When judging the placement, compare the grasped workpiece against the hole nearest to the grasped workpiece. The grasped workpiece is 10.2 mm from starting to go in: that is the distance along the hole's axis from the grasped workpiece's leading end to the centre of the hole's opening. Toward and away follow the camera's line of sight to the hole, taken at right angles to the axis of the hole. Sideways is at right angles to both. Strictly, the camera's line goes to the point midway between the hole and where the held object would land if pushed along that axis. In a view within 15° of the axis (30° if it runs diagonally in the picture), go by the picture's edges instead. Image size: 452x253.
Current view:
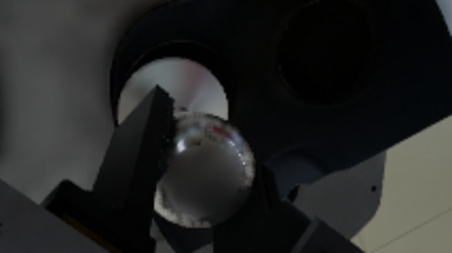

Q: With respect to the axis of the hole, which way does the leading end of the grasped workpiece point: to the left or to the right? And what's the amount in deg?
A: 0°
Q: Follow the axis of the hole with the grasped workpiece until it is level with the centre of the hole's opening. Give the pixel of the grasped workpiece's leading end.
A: (168, 102)
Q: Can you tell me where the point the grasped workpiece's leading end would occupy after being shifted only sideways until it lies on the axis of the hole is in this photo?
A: (184, 106)
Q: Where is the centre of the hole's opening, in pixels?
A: (180, 98)
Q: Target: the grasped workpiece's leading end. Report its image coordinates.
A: (172, 110)
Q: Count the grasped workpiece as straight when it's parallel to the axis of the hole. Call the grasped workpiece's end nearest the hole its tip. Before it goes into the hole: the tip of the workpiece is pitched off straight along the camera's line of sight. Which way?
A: Away from the lens
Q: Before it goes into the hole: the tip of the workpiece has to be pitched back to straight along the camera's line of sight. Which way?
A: Toward the lens
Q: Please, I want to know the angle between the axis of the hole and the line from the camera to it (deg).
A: 26
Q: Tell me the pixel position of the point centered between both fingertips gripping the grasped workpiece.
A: (193, 153)
